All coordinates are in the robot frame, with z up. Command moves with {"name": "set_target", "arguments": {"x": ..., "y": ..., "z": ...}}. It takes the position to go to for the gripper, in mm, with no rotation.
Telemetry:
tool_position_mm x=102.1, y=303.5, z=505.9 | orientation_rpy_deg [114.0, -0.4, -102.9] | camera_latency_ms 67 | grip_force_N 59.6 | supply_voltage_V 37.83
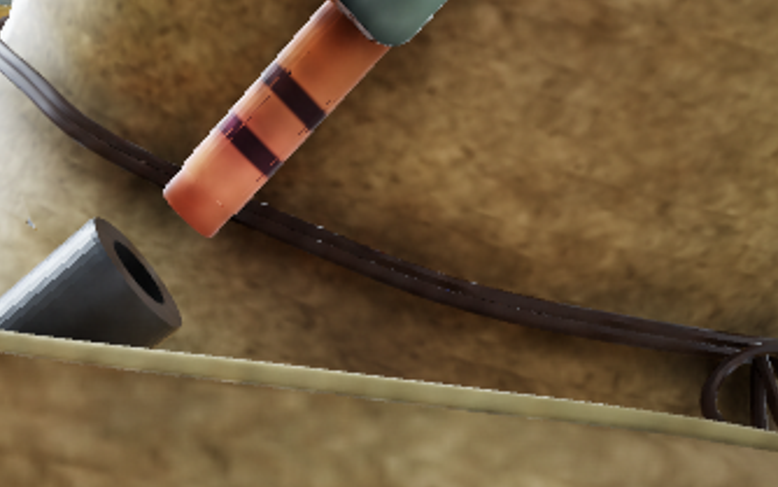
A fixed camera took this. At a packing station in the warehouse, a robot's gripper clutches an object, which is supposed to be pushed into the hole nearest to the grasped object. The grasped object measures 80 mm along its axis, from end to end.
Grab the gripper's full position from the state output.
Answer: x=102.1, y=303.5, z=505.9
